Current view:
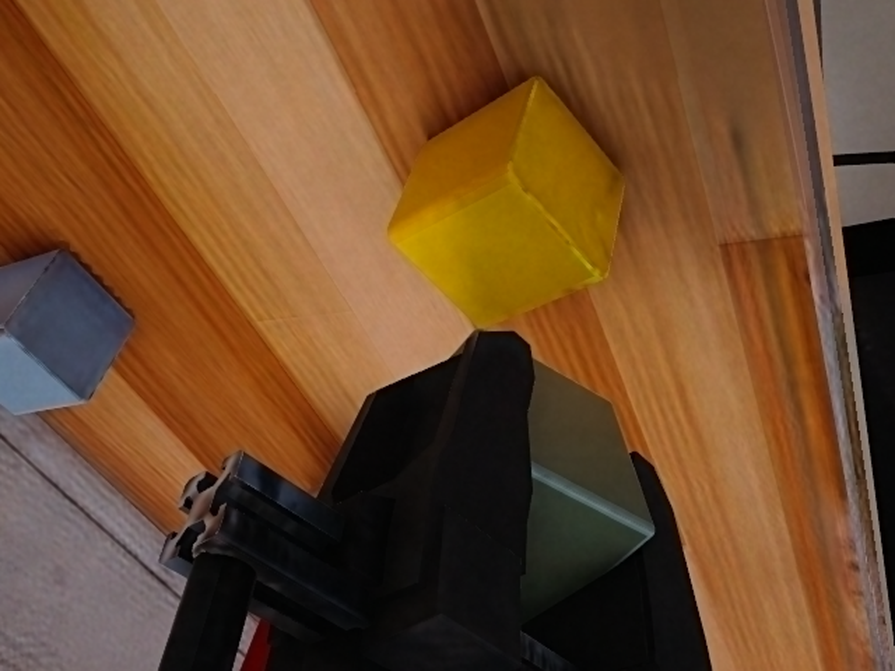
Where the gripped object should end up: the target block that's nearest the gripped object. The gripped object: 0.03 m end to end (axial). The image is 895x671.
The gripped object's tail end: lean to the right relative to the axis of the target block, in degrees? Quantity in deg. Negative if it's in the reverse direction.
+15

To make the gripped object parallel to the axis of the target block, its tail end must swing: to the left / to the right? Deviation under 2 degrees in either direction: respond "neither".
Left

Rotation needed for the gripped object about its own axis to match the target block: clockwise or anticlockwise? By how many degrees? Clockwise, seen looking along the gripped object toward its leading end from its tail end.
Clockwise, 13 degrees

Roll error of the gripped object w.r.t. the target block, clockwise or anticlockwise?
Anticlockwise

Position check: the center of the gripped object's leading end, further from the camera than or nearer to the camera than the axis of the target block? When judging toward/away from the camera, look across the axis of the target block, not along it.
Further

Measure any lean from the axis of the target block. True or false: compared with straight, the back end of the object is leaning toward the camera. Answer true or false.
true

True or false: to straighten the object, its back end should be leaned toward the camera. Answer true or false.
false

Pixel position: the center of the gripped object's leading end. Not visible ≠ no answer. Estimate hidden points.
(493,420)

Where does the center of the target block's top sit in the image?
(493,260)

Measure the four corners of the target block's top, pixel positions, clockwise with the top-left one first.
(382,239), (508,171), (608,282), (481,334)

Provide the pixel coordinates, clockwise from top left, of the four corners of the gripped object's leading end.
(476,320), (614,400), (506,505), (372,439)

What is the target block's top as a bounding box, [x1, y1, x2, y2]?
[382, 171, 608, 334]

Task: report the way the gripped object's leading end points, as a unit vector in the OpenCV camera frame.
[-0.07, -0.57, 0.82]

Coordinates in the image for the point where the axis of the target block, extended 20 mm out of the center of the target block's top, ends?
(468,343)

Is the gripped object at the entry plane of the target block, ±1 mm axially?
No

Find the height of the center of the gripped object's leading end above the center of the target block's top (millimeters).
24.8 mm

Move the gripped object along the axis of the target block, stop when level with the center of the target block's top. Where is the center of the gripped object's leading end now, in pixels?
(520,315)
